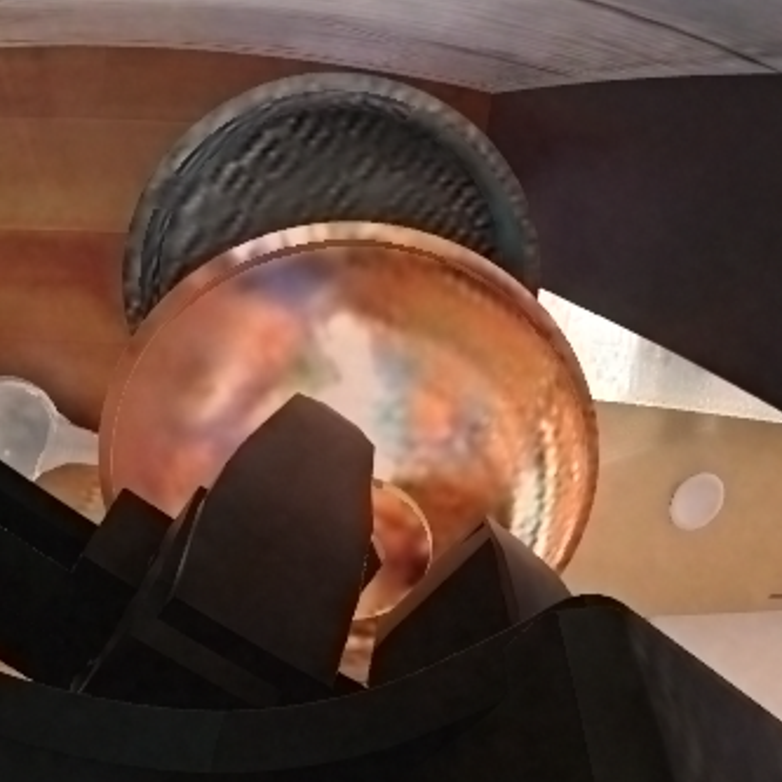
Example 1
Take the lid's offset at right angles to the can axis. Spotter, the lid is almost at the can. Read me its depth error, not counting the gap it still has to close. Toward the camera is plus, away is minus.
-30 mm
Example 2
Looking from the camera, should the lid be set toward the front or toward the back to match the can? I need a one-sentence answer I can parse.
It should be set toward the front.
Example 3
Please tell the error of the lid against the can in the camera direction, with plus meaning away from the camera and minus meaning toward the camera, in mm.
+30 mm
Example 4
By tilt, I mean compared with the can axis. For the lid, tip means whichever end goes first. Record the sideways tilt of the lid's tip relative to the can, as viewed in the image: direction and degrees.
Right, 4°
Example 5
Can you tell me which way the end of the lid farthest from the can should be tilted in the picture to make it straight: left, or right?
Right
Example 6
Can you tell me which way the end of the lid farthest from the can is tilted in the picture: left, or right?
Left
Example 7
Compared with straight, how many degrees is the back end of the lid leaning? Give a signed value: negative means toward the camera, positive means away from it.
-4°
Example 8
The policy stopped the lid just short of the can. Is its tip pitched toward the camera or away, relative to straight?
Its tip is pitched away from the camera.
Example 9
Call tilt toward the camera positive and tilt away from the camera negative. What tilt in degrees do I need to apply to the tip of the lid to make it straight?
+4°
